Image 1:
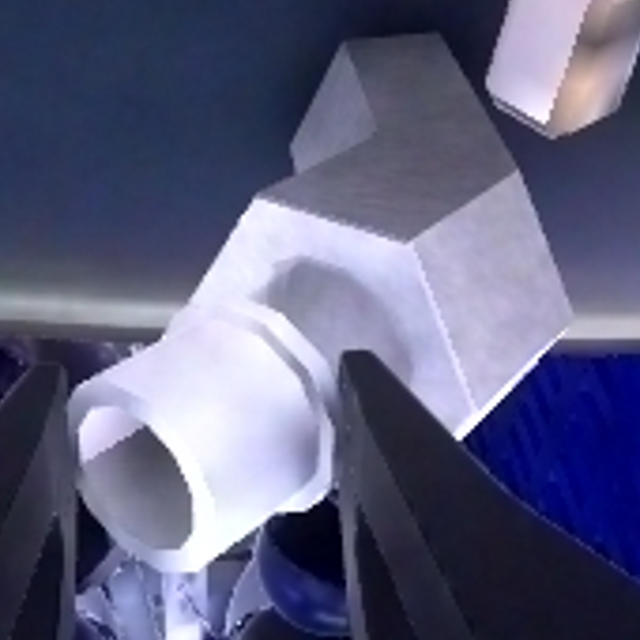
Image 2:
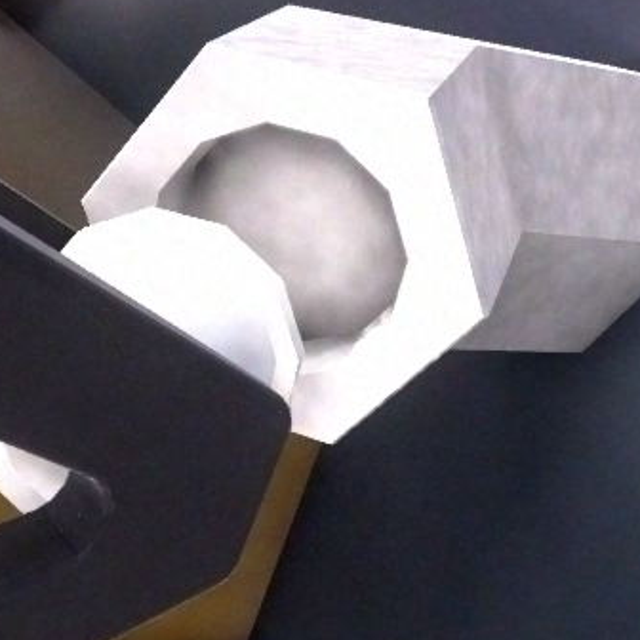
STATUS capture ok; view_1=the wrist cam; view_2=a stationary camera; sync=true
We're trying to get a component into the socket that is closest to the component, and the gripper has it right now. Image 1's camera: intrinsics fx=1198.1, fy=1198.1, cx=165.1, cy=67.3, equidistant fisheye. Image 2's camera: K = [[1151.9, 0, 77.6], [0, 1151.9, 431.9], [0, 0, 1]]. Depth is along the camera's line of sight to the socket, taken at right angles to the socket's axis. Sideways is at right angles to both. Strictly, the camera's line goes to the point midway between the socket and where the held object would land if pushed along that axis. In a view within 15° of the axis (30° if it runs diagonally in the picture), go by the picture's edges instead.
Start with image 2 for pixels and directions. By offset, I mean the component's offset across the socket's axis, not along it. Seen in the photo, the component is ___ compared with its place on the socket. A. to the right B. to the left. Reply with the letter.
B
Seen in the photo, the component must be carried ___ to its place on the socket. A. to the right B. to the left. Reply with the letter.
A
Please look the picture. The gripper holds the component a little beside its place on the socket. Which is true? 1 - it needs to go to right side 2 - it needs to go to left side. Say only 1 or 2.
1
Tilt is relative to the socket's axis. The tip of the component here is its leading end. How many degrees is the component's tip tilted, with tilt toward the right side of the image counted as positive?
-4°
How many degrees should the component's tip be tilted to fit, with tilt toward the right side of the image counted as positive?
4°
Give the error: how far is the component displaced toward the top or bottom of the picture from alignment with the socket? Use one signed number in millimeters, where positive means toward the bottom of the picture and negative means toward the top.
+3 mm
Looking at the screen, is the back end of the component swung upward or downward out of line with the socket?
upward
